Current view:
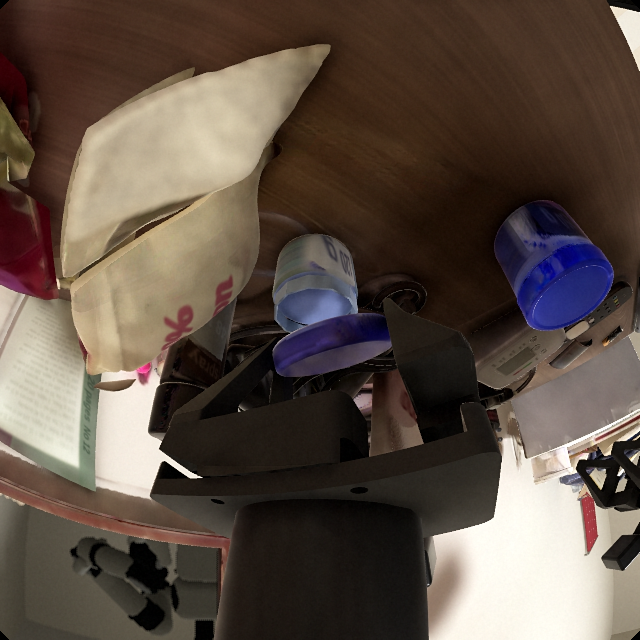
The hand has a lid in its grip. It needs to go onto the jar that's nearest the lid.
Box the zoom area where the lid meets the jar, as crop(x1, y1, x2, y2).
crop(190, 110, 470, 390)
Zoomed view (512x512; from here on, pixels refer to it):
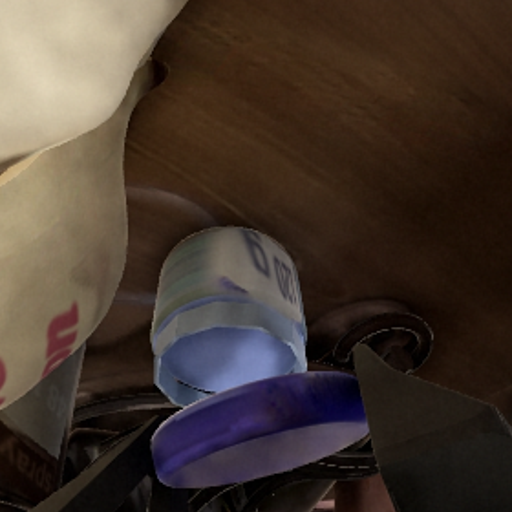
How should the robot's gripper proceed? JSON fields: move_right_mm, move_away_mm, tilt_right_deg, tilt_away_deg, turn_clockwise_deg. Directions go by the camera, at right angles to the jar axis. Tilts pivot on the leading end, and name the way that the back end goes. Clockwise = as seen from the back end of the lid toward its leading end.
{"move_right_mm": -8.8, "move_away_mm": 29.0, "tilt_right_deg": -13, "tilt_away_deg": -18, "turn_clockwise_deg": 0}
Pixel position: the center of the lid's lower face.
(258, 412)
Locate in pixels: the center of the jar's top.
(229, 375)
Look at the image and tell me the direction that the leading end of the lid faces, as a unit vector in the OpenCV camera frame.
[-0.23, -0.92, 0.32]
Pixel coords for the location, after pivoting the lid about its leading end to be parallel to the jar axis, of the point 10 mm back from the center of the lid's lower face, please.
(259, 444)
